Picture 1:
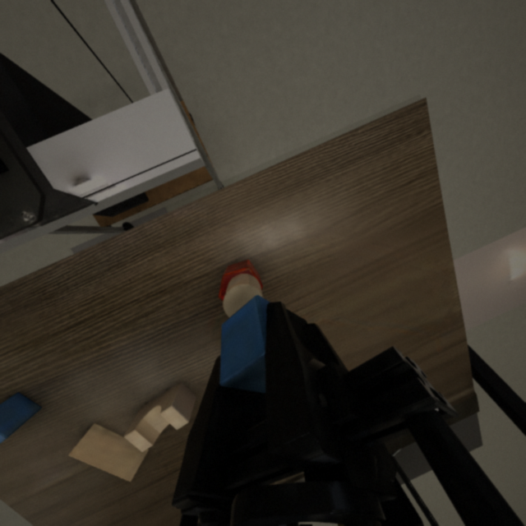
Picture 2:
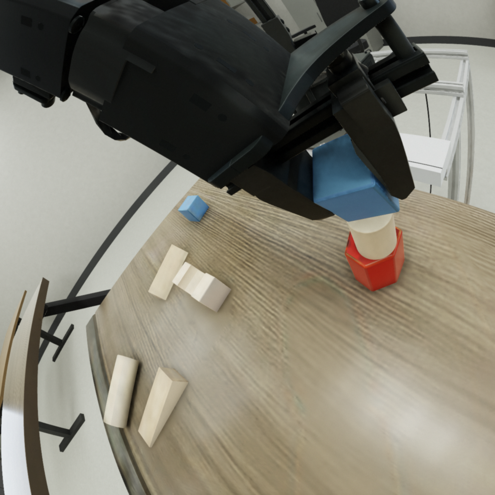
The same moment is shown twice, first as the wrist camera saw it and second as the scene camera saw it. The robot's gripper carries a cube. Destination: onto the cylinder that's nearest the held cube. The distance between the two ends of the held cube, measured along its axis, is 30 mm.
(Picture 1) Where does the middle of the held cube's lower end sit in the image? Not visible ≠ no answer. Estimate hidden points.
(256, 318)
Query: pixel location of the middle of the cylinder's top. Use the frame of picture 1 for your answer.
(243, 304)
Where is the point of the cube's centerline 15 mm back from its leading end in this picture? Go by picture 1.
(261, 343)
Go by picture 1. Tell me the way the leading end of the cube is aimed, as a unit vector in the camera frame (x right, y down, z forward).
[-0.17, -0.57, 0.81]
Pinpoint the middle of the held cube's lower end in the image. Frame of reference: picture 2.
(370, 191)
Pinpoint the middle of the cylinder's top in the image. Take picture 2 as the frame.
(368, 212)
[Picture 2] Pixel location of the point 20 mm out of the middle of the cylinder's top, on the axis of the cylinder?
(361, 187)
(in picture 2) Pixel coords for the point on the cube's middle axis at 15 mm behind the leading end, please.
(356, 178)
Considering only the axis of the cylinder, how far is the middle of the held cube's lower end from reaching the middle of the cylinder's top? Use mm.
22.0 mm
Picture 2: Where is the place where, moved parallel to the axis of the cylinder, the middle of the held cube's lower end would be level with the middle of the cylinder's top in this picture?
(377, 218)
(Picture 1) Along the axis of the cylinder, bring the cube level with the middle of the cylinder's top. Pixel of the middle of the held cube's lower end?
(254, 302)
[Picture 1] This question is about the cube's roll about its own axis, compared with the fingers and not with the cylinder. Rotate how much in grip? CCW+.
+6°
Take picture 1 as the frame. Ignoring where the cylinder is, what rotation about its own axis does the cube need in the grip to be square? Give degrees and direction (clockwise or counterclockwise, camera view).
6° counterclockwise
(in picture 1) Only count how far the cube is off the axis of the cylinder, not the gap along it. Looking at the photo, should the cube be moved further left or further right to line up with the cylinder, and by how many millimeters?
Further left, 7.7 mm
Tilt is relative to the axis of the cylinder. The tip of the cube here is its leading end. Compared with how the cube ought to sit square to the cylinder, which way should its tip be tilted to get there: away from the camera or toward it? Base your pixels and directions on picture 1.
Away from the camera
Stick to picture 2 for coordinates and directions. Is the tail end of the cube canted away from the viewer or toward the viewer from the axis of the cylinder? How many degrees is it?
16° toward
